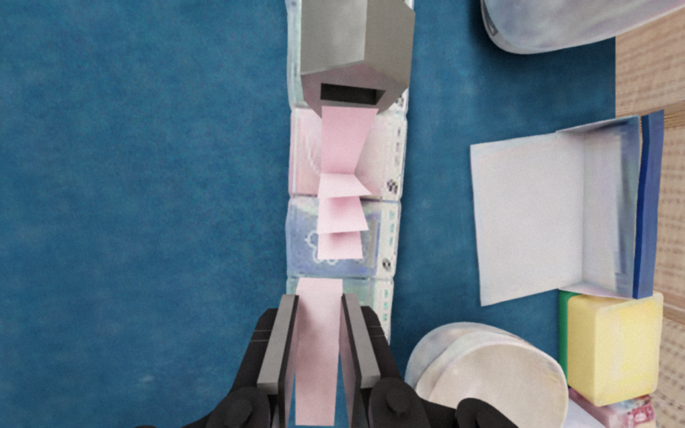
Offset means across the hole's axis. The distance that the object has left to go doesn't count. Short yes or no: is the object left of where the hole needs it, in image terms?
Yes
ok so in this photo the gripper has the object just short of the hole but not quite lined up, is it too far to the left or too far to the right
too far to the left
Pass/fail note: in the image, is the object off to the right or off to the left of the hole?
Off to the left
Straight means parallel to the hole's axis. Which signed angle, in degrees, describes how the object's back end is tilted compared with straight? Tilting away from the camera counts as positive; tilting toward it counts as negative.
+8°
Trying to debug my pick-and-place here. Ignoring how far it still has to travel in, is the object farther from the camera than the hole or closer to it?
Farther
